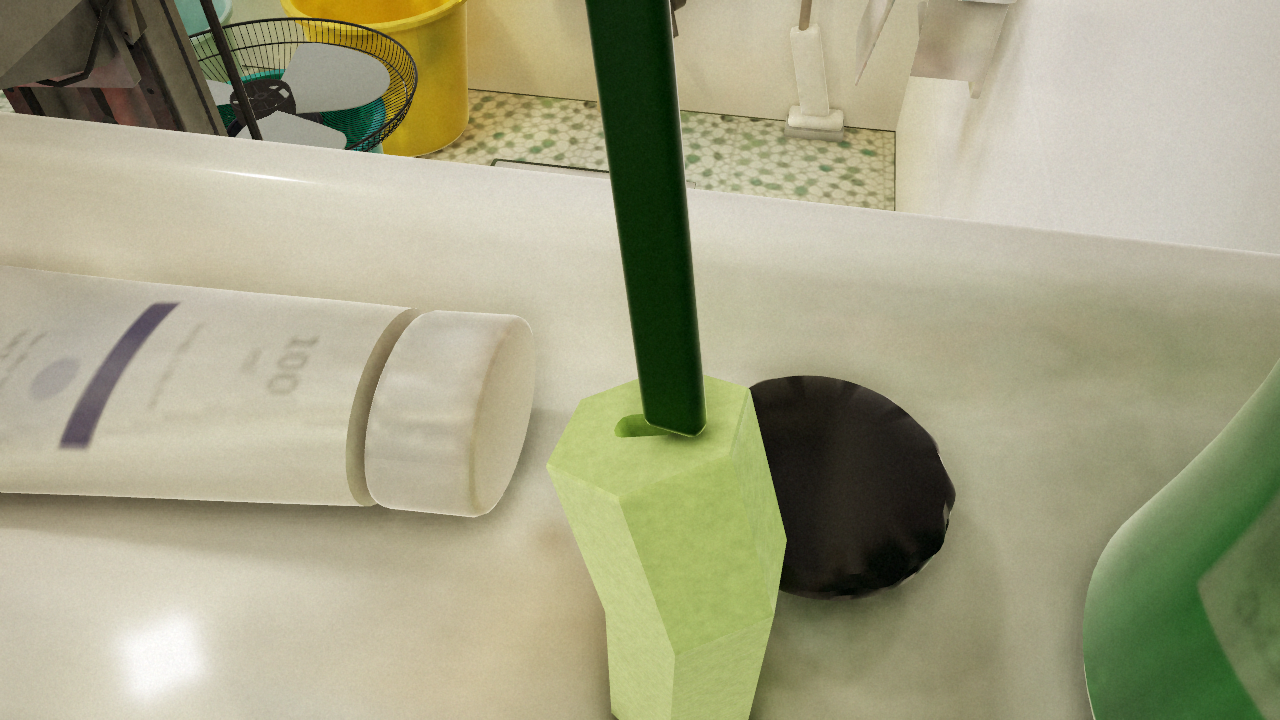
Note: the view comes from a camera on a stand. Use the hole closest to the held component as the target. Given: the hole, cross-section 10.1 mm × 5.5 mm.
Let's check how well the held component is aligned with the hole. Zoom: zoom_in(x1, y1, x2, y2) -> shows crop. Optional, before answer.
zoom_in(540, 230, 810, 500)
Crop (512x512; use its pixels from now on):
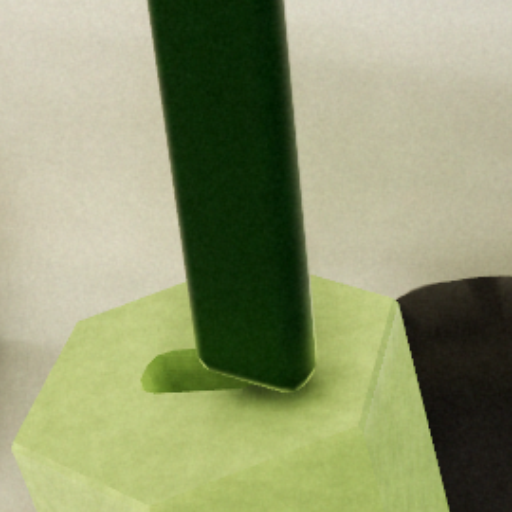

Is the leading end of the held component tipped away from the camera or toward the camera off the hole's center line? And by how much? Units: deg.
away, 5°

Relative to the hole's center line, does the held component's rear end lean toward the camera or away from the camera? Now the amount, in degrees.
toward, 5°

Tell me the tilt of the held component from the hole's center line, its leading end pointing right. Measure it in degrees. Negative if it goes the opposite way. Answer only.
-8

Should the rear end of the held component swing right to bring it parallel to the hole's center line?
no

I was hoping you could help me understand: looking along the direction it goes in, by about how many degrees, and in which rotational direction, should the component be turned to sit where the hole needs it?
17° counterclockwise

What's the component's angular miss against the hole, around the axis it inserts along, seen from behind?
17 degrees clockwise

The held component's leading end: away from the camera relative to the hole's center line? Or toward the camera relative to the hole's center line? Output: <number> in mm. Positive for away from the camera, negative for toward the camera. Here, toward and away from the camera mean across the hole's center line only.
-3.8

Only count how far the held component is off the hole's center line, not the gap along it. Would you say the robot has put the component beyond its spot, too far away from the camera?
No
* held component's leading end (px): [258, 371]
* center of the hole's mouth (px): [205, 369]
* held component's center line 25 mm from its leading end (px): [223, 69]
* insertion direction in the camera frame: [0.26, 0.83, 0.49]
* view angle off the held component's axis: 52°
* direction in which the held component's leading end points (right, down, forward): [0.11, 0.83, 0.55]
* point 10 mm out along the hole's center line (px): [169, 259]
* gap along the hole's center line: 0.9 mm
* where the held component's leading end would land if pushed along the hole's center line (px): [261, 381]
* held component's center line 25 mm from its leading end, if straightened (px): [166, 69]
